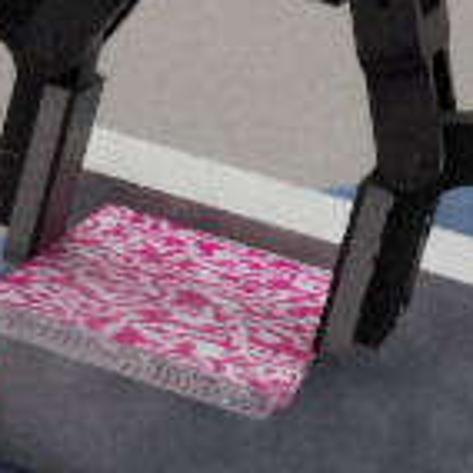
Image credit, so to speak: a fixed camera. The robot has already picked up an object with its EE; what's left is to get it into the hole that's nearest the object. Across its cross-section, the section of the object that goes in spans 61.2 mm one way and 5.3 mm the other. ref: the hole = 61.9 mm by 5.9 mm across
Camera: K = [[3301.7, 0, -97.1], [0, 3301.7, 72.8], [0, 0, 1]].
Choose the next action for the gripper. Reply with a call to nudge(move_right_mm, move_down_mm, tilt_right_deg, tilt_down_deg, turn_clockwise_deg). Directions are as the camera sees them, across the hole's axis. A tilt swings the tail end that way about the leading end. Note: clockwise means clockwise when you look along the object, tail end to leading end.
nudge(-0.3, 0.5, -1, 0, -1)

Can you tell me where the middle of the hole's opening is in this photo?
[230, 255]

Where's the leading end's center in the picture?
[231, 253]

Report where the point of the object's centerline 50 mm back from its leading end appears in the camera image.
[175, 310]

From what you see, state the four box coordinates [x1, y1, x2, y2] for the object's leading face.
[102, 202, 362, 305]

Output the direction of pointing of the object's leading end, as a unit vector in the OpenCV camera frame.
[0.31, -0.17, 0.93]

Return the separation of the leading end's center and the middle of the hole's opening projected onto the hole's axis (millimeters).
1 mm

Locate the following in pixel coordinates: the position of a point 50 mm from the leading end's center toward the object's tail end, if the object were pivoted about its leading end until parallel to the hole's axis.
[172, 311]

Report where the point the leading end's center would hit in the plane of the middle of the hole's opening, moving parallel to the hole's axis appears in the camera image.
[232, 253]
